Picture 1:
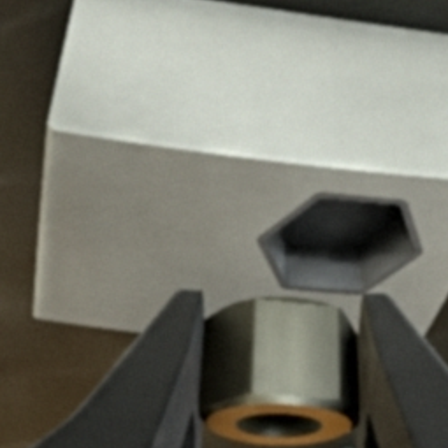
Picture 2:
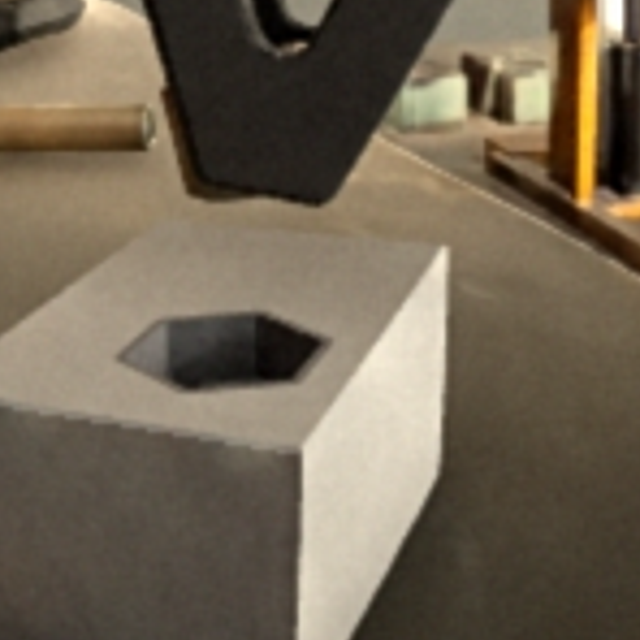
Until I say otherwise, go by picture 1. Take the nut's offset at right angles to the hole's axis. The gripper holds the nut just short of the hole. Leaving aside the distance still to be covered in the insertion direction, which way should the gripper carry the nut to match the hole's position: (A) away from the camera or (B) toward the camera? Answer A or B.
A
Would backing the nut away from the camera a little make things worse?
No
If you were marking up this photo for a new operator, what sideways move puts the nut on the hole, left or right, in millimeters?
Right, 8.8 mm
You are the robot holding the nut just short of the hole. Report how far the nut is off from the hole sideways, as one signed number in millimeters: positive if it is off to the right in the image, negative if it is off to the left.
-8.8 mm
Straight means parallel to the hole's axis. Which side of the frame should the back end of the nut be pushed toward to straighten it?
Right
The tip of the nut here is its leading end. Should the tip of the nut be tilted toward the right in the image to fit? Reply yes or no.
no
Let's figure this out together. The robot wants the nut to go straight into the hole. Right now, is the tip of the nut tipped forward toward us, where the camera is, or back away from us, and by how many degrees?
Forward toward us, 11 degrees.
